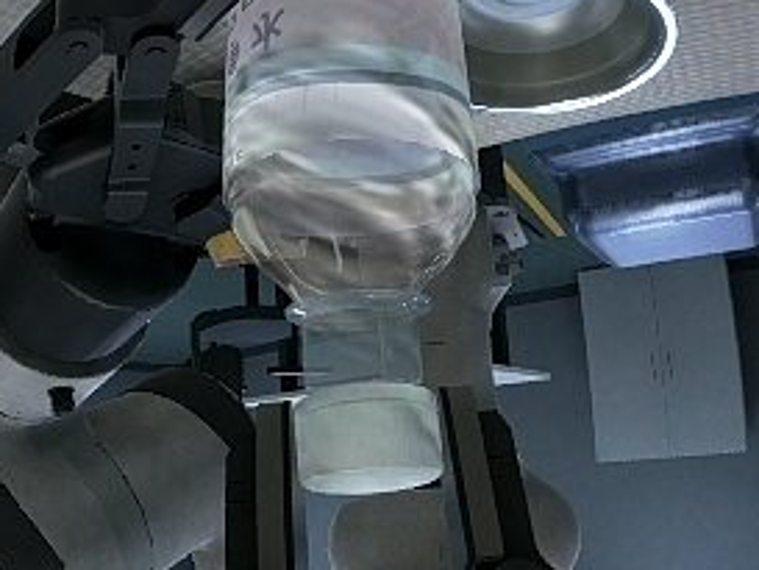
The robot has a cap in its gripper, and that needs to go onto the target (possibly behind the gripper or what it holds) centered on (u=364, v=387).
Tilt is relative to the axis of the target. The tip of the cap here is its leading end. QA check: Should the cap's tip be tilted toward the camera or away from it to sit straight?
The tip should be tilted 14° toward the camera.
